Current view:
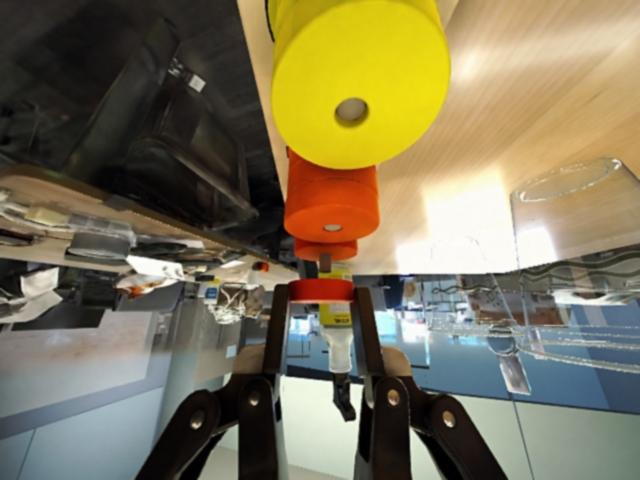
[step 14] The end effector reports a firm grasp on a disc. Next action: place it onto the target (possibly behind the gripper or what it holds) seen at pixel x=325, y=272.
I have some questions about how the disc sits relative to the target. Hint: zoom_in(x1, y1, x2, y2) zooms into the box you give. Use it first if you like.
zoom_in(280, 240, 380, 340)
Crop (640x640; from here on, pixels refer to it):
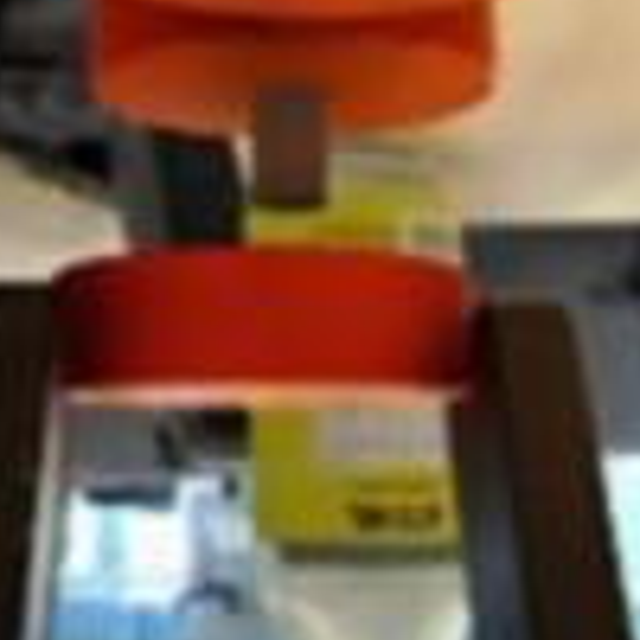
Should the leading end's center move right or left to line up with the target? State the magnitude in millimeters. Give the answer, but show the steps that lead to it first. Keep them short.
Leading end at [261, 277], target at [290, 208]
Gap along the axis ≈ 5.7 mm
Pushed straight on, it lands at [260, 213]
Its miss has a component of 30.0 px left
Scale that way ≈ 11.22 px/mm
Offset = 30.0 / 11.22 = 2.7 mm
Answer: 2.7 mm right
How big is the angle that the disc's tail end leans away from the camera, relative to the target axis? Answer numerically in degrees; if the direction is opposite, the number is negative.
-1
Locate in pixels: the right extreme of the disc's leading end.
[469, 276]
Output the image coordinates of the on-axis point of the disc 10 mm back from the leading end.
[261, 394]
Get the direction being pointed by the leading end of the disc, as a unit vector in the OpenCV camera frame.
[0.00, -0.94, 0.33]
